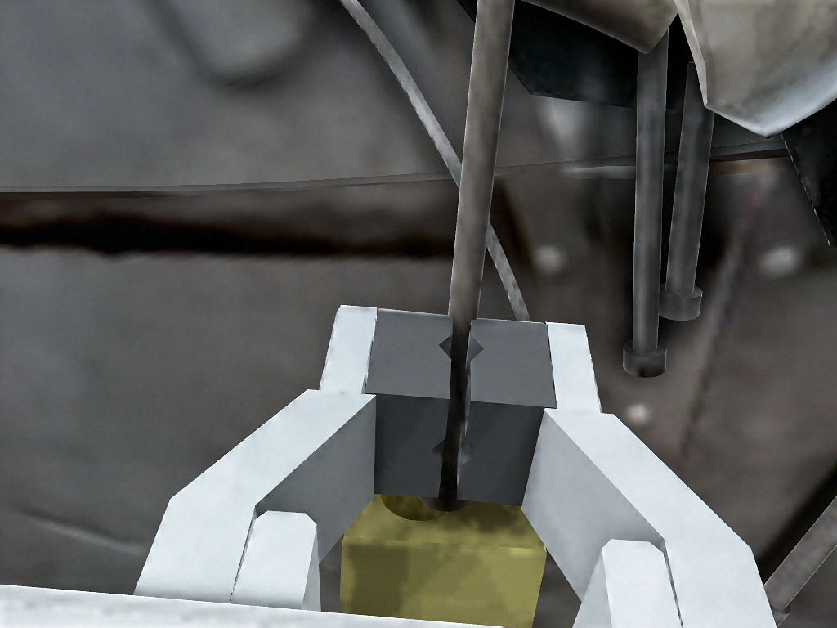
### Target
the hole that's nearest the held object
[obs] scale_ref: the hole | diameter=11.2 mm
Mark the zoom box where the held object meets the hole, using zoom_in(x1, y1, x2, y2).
zoom_in(210, 278, 560, 628)
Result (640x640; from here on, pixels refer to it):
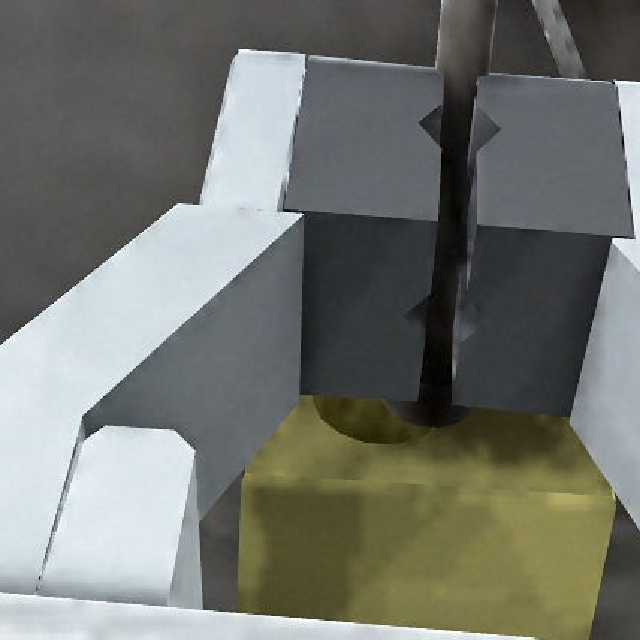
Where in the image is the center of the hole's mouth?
[380, 396]
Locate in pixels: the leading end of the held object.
[427, 393]
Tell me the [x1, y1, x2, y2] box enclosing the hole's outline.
[312, 353, 448, 443]
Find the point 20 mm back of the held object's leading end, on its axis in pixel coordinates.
[450, 180]
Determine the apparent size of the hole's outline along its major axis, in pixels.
138
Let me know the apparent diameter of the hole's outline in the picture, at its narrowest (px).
90
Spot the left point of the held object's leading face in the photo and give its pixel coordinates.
[379, 388]
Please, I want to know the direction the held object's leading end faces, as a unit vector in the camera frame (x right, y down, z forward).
[-0.07, 0.88, 0.47]
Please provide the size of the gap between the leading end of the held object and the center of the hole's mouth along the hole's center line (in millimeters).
3.6
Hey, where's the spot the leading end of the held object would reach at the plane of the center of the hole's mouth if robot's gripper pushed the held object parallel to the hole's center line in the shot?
[423, 428]
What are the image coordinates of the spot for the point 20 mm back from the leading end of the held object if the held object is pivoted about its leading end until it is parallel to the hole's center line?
[453, 177]
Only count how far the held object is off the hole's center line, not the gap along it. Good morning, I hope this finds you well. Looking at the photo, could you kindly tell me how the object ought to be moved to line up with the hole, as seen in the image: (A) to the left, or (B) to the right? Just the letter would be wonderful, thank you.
A
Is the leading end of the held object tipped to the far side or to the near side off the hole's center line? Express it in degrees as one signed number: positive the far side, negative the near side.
+1
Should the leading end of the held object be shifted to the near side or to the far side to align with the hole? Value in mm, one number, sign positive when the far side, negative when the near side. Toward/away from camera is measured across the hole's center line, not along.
+3.2
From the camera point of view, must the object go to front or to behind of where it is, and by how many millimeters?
To behind, 3.2 mm
